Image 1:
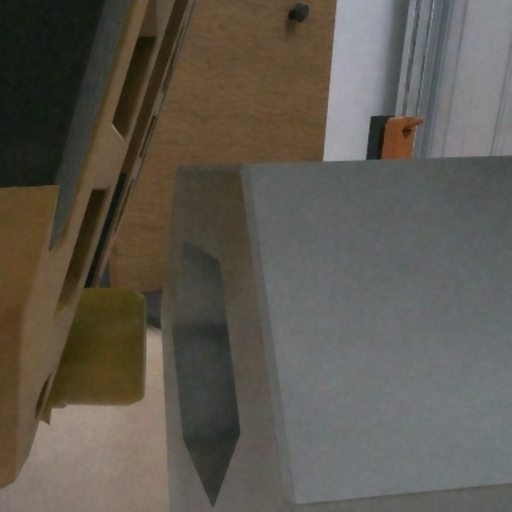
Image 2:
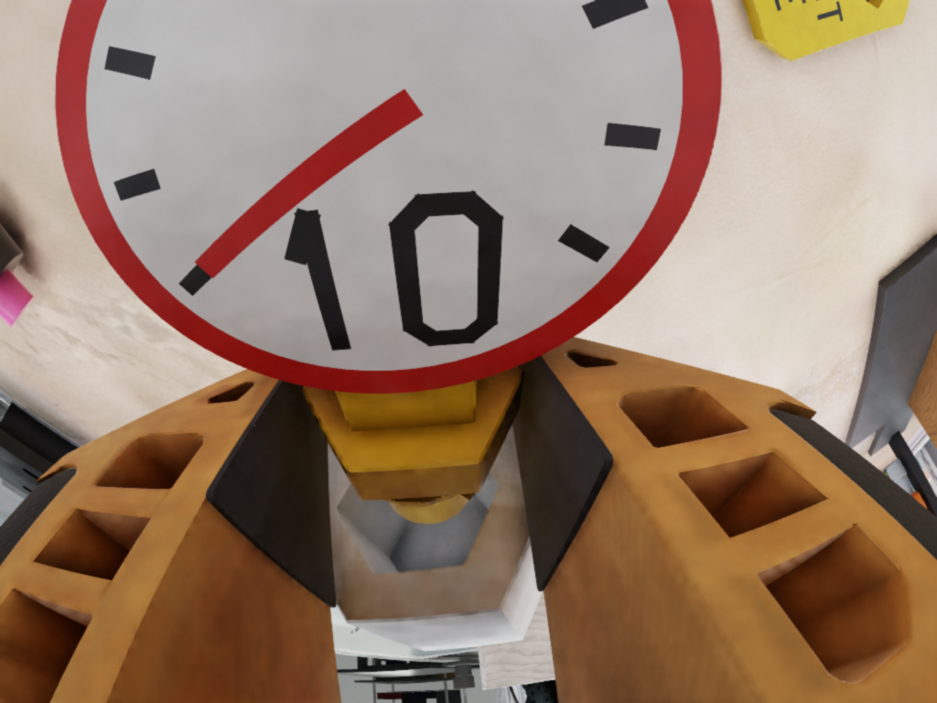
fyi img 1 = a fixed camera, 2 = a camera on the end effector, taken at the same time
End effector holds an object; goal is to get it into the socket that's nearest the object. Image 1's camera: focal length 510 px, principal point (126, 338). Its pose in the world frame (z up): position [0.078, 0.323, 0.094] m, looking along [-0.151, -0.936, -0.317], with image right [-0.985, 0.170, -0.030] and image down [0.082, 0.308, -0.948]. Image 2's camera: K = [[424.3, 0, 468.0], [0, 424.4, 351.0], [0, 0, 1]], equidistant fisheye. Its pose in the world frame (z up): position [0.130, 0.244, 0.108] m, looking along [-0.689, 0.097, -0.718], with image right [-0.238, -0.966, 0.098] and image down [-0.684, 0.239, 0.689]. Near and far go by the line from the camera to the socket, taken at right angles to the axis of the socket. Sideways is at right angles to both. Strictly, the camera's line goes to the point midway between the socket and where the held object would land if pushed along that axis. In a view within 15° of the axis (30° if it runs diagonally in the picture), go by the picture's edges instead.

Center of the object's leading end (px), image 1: (145, 347)
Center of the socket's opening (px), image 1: (197, 367)
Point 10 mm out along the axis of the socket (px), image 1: (115, 373)
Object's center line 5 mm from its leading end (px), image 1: (106, 346)
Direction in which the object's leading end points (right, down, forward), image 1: [1.00, 0.02, -0.06]
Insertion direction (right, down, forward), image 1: [0.99, -0.06, 0.09]
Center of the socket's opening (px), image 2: (414, 498)
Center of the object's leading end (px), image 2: (429, 488)
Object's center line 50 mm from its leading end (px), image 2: (389, 220)
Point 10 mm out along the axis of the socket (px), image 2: (397, 473)
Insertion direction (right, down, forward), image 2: [0.18, 0.70, 0.69]
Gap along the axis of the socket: 5.8 mm
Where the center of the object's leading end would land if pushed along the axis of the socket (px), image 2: (437, 502)
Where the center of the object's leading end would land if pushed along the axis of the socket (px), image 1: (189, 344)

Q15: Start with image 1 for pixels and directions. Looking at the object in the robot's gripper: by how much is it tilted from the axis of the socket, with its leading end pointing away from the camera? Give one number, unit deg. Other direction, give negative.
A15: -9

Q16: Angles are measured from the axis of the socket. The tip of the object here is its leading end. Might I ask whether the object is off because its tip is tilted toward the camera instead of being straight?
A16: Yes

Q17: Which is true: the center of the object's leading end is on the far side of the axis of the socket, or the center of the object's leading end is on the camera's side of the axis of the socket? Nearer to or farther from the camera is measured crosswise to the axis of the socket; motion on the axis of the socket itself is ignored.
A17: Far side

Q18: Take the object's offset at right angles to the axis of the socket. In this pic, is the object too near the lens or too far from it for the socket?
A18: Too far

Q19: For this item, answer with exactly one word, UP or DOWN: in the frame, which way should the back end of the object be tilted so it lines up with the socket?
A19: DOWN
